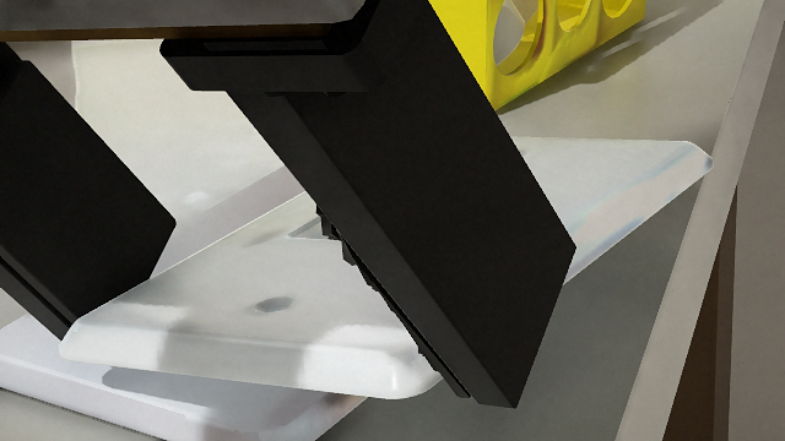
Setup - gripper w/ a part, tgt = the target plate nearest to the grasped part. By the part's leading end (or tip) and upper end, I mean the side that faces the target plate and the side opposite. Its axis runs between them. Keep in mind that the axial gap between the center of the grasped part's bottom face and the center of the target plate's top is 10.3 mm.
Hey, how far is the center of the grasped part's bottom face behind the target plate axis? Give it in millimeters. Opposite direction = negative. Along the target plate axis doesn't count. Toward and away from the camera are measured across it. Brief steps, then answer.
Leading end at (409, 256), target plate at (301, 260)
Gap along the axis ≈ 10.3 mm
Pushed straight on, it lands at (412, 307)
Its miss has a component of 54.4 px toward the viewer
Scale that way ≈ 2.33 px/mm
Offset = 54.4 / 2.33 = 23.3 mm
Answer: -23.3
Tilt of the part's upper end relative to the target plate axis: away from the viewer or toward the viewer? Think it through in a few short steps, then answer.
If it were straight, the part would be seen about 65° from end-on
It's seen about 71° from end-on
Its upper end leans 71 - 65 = 6° away from the viewer, so its leading end points toward the viewer
Answer: Away
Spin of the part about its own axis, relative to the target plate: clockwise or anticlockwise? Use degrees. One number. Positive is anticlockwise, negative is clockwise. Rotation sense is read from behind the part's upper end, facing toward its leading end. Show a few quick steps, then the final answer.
Across its leading end, its midline runs from (250, 245) to (591, 268)
Matched to the target plate, that would run from (250, 245) to (591, 267)
So it's rolled about 0°
Answer: 0
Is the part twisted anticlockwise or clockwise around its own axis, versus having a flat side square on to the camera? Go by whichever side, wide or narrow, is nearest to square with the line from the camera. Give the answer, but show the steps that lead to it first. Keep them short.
Across its leading end, its midline runs from (250, 245) to (591, 268)
Square to the camera, that would run from (209, 289) to (610, 223)
So it's rolled about 35° clockwise
Answer: Clockwise
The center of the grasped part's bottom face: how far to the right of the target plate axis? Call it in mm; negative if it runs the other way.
19.9
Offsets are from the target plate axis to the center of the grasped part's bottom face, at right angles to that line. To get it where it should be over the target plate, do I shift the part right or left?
left
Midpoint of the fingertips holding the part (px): (306, 299)
